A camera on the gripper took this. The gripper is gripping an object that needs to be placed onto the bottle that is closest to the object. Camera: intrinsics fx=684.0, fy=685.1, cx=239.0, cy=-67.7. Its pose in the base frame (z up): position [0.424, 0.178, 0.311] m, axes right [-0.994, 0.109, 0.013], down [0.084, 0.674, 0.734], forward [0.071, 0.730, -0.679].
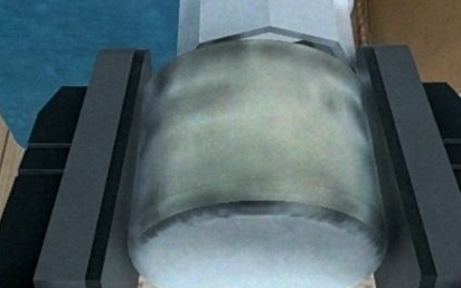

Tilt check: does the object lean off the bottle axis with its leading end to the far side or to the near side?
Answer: far side

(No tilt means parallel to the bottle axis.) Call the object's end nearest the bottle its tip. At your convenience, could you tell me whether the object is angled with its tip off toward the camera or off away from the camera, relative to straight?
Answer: Away

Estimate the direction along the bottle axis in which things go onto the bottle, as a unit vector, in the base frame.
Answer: [0.00, 0.00, -1.00]

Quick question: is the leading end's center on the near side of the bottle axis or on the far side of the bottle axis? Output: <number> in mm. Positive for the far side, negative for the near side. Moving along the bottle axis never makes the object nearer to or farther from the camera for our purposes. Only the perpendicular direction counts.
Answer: +1

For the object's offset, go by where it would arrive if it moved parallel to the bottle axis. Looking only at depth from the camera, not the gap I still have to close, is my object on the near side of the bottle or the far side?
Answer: It's on the far side.

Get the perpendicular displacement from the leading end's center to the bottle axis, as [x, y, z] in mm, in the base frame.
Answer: [-2.2, -1.3, 0.0]

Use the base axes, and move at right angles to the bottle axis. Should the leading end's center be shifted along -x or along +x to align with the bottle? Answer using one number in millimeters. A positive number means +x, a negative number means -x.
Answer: -2

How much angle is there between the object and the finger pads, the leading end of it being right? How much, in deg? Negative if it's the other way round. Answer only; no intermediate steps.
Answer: 0

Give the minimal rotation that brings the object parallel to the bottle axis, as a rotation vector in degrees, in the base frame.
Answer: [-5, 0, 0]

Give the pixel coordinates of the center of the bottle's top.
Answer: (267,78)

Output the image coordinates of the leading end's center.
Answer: (253,109)

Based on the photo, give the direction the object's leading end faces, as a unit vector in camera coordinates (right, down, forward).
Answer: [-0.01, -0.68, 0.74]

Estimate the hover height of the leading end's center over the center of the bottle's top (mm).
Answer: 4 mm

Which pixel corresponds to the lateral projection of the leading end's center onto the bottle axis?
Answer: (268,104)

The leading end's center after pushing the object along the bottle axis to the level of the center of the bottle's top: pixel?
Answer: (252,84)

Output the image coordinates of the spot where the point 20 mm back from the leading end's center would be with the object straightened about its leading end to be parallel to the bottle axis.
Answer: (258,258)
